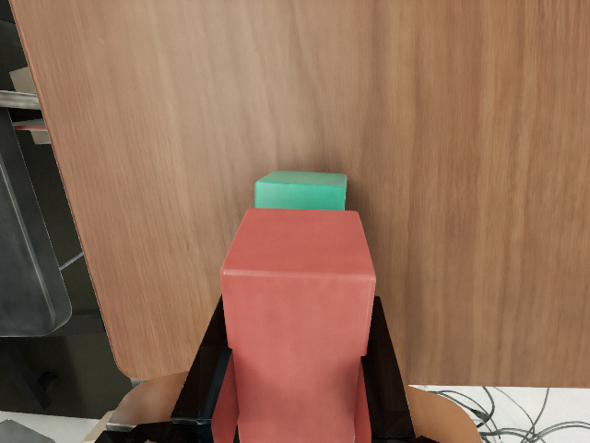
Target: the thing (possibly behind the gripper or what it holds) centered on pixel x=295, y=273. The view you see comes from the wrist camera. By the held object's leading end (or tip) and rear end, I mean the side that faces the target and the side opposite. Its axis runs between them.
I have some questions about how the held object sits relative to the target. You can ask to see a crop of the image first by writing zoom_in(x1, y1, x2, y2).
zoom_in(150, 93, 500, 443)
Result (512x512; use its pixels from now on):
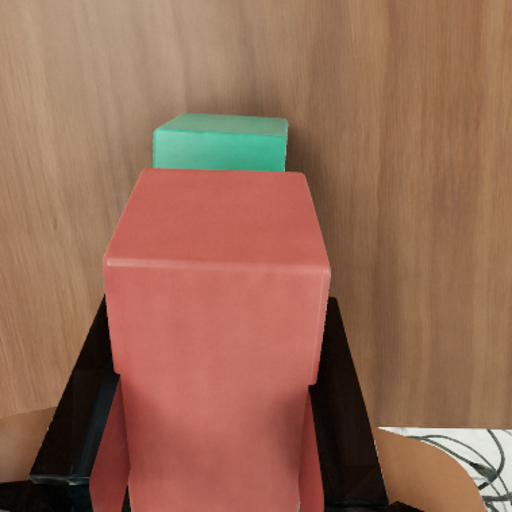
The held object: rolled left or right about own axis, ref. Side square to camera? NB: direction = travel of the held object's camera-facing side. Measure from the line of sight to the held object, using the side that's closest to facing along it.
left
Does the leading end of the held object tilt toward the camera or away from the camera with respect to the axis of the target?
toward
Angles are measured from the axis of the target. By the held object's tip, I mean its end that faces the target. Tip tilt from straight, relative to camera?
8° toward the camera.
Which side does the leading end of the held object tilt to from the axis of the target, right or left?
left
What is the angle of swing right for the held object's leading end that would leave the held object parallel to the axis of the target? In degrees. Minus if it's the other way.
9
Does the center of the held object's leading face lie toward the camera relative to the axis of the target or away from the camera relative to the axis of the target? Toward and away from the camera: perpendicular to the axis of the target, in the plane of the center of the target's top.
away
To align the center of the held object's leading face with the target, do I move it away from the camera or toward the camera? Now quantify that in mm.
toward, 2 mm
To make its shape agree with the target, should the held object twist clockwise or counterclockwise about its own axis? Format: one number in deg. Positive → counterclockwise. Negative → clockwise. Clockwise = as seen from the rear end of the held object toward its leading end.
-1
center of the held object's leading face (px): (221, 301)
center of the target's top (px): (212, 264)
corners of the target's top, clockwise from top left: (150, 127), (288, 136), (267, 386), (149, 369)
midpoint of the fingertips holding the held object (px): (219, 329)
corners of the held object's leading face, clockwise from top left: (142, 165), (305, 170), (282, 407), (157, 400)
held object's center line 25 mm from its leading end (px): (213, 404)
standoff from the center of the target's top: 10 mm
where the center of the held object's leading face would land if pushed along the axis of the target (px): (227, 280)
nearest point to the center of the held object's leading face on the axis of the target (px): (204, 283)
